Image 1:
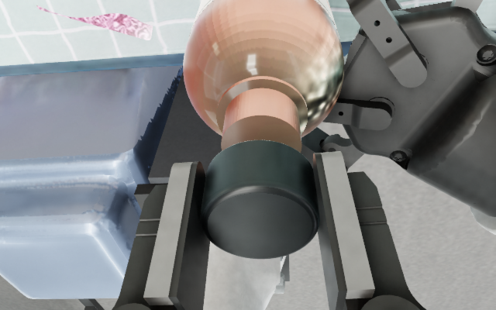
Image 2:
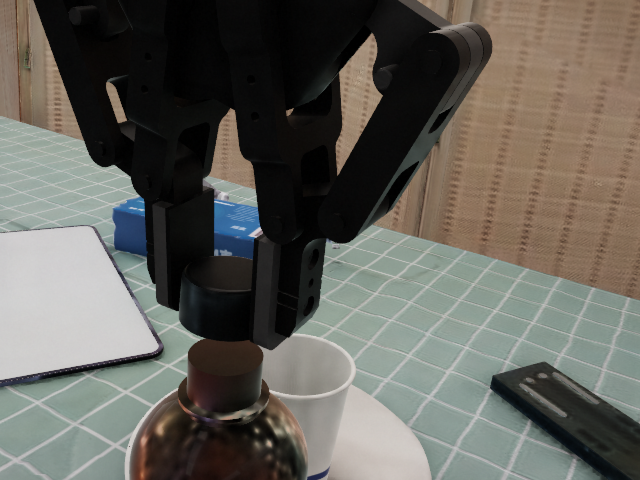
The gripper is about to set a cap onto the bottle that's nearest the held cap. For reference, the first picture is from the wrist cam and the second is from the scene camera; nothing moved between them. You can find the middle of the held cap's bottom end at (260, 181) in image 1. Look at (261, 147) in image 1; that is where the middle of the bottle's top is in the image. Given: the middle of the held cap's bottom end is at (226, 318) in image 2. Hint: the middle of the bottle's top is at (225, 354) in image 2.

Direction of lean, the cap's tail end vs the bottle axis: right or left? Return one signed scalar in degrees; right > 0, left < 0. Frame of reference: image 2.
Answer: 2.0
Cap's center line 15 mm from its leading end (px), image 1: (259, 223)
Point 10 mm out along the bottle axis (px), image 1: (260, 170)
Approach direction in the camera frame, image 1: [0.04, -0.69, 0.72]
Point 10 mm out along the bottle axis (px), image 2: (227, 328)
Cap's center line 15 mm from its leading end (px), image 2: (230, 276)
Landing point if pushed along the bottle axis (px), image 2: (224, 354)
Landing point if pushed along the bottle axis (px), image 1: (260, 148)
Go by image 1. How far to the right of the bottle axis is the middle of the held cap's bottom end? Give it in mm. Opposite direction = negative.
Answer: -0.1
